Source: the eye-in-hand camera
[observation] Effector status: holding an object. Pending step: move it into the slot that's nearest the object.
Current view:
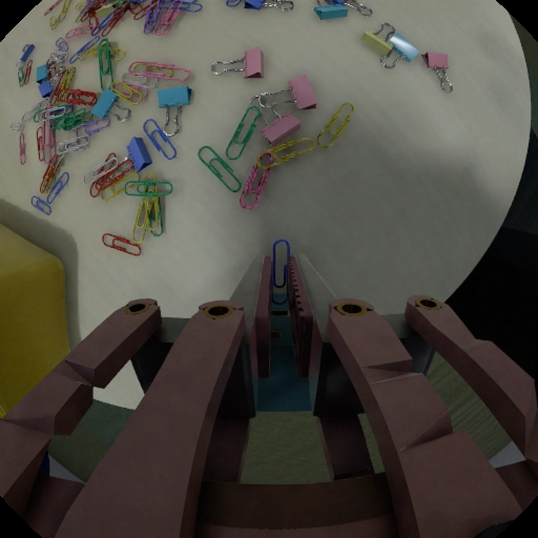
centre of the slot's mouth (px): (275, 313)
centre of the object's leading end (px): (279, 304)
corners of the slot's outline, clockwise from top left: (262, 310), (288, 310), (288, 315), (261, 315)
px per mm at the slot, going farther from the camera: 0.9
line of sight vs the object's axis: 56 degrees
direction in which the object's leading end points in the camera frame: [0.02, 0.90, 0.44]
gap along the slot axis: 4.6 mm
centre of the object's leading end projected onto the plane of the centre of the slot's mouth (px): (279, 313)
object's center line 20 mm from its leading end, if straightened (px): (280, 265)

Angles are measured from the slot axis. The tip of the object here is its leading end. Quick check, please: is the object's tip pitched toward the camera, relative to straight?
No

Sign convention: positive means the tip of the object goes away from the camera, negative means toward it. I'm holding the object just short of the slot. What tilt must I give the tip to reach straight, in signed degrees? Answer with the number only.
-10

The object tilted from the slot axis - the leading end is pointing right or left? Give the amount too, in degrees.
0 degrees

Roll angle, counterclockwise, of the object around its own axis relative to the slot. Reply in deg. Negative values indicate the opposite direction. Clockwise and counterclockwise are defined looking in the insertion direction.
9
